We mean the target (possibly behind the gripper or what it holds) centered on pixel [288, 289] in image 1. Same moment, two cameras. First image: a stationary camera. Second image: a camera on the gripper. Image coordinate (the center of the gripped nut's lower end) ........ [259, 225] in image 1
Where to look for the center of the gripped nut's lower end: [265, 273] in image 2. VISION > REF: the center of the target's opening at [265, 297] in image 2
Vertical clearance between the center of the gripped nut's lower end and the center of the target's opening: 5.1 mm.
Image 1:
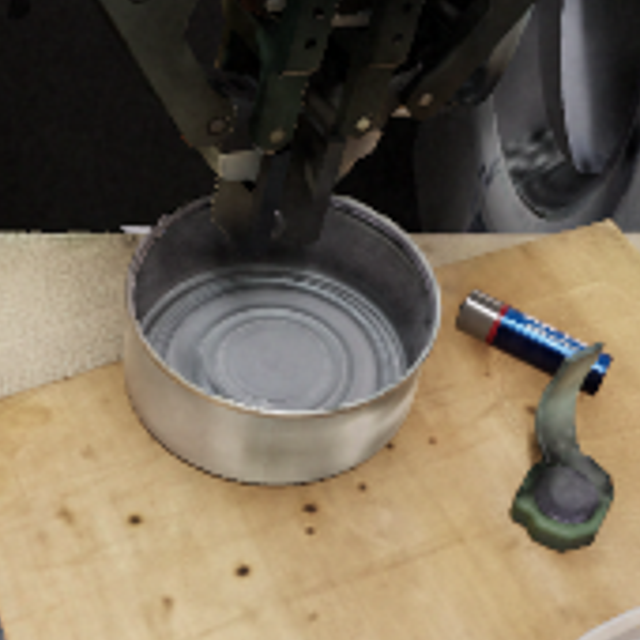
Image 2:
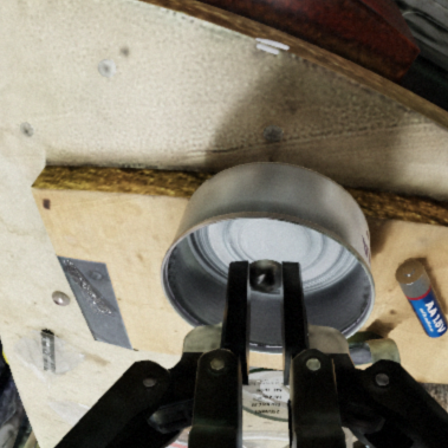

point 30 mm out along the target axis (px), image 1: [304, 213]
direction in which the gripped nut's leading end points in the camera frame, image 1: [-0.34, 0.79, 0.51]
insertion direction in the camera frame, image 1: [-0.27, 0.75, 0.60]
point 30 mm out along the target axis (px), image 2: [256, 363]
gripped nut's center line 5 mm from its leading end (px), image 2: [265, 283]
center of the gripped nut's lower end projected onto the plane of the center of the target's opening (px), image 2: [267, 262]
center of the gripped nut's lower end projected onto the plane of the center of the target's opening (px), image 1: [256, 238]
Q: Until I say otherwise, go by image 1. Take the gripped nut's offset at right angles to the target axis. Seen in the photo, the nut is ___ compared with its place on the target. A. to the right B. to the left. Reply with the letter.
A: B
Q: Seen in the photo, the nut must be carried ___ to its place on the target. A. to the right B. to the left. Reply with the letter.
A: A
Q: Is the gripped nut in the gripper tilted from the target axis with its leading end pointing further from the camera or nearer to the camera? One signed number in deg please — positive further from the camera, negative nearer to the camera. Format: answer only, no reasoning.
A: -5
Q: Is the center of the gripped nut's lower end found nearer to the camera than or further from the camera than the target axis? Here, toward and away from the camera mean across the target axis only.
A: further
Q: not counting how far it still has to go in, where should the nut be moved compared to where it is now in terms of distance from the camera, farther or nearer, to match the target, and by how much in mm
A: nearer, 18 mm
